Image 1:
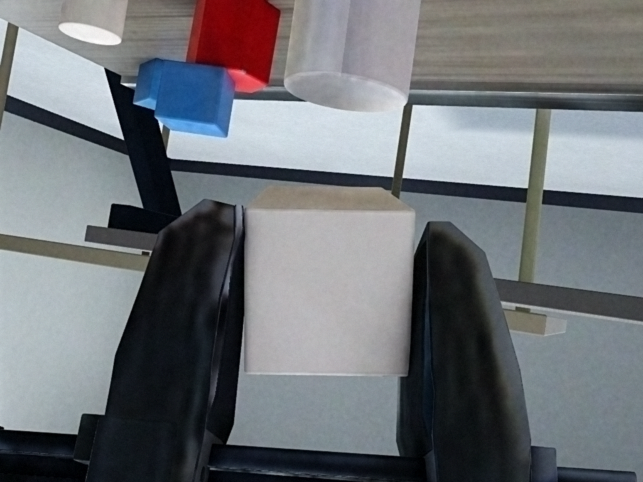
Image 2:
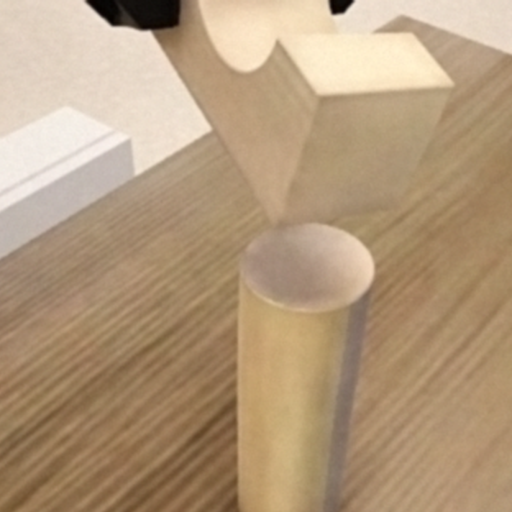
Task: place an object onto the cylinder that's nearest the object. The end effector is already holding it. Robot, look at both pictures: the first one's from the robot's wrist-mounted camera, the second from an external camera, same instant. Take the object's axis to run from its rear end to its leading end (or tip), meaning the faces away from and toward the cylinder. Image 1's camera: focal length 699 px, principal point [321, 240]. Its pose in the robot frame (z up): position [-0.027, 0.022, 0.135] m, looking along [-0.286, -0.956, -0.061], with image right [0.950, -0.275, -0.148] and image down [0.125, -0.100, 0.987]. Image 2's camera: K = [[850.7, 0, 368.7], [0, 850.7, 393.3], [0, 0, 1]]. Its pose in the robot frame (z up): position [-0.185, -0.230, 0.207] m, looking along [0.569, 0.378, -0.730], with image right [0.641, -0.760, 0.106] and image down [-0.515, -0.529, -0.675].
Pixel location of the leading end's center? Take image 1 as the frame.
[327, 195]
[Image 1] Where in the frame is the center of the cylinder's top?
[344, 96]
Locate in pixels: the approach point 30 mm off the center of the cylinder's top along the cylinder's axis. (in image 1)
[326, 220]
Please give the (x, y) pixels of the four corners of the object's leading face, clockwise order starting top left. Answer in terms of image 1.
[243, 207], [268, 185], [382, 187], [416, 210]
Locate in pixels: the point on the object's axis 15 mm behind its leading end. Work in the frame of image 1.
[326, 265]
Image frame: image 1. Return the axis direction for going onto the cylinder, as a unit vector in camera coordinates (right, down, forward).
[0.15, -0.99, 0.06]
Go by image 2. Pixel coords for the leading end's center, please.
[268, 112]
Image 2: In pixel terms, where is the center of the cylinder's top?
[308, 262]
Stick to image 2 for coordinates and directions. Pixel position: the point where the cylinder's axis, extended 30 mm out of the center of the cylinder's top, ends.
[316, 138]
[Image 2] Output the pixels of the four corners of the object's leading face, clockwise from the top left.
[143, 20], [264, 18], [400, 208], [274, 229]
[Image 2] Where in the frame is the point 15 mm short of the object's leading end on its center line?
[286, 48]
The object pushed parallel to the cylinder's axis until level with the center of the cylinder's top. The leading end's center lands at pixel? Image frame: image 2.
[266, 218]
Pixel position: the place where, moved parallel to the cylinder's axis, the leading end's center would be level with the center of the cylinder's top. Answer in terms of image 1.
[345, 74]
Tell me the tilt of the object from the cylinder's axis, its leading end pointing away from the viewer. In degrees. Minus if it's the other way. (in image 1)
-12
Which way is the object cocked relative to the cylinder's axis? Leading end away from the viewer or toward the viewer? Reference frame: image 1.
Toward
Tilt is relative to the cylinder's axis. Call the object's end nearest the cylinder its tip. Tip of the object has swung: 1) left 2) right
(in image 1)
1
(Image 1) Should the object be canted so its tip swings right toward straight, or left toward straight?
Right
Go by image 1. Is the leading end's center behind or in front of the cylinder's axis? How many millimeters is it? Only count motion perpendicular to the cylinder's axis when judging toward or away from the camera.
17.8 mm in front
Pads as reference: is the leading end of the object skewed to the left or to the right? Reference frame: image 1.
Left
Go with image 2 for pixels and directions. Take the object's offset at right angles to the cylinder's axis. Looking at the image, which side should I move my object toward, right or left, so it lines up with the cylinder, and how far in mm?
Right, 9.7 mm
